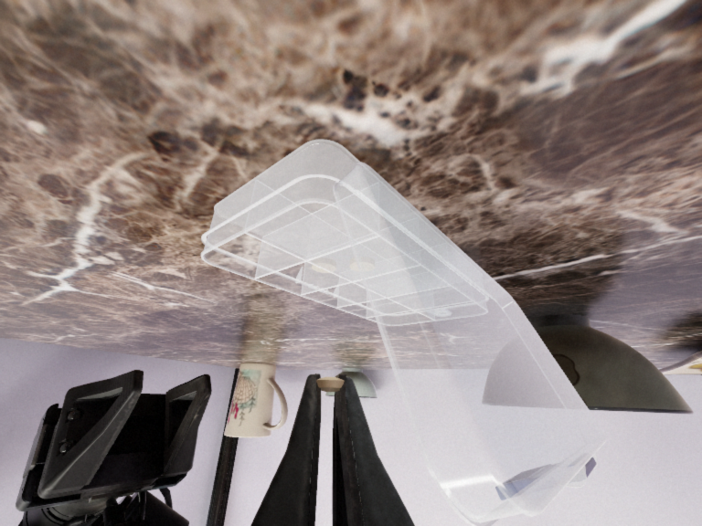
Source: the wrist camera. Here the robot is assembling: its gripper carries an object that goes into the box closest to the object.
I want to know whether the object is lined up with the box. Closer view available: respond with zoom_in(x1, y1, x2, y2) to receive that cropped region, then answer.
zoom_in(260, 270, 420, 430)
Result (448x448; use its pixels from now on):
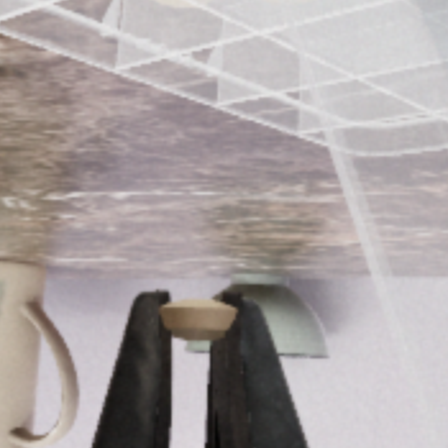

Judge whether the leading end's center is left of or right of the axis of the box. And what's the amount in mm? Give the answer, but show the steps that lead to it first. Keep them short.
Leading end at (198, 298), box at (235, 73)
Gap along the axis ≈ 35.1 mm
Pushed straight in, it lands at (212, 68)
Its miss has a component of 23.1 px left
Scale that way ≈ 6.12 px/mm
Offset = 23.1 / 6.12 = 3.8 mm
Final answer: Left, 3.8 mm

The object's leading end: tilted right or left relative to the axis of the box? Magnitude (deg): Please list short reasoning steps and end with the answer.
Leading end at (198, 298)
10 mm back along its center line: (195, 373)
If it were straight, that would be at (193, 373)
The difference has a component of 1.4 px right
At about 7.11 px/mm, that's 1.4 / 7.11 = 0.2 mm
Its tail end leans asin(0.2 / 10) = 1° that way, so its leading end points left
Final answer: Left, 1 deg

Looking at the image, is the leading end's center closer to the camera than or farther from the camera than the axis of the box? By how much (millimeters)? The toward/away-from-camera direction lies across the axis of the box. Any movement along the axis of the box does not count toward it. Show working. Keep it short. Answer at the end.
Leading end at (198, 298), box at (235, 73)
Gap along the axis ≈ 35.1 mm
Pushed straight in, it lands at (212, 68)
Its miss has a component of 4.6 px closer to the camera
Scale that way ≈ 1.88 px/mm
Offset = 4.6 / 1.88 = 2.4 mm
Final answer: Closer, 2.4 mm
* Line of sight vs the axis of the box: 72 deg
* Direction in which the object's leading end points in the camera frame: [0.02, -0.92, 0.40]
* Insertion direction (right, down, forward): [0.04, -0.91, 0.41]
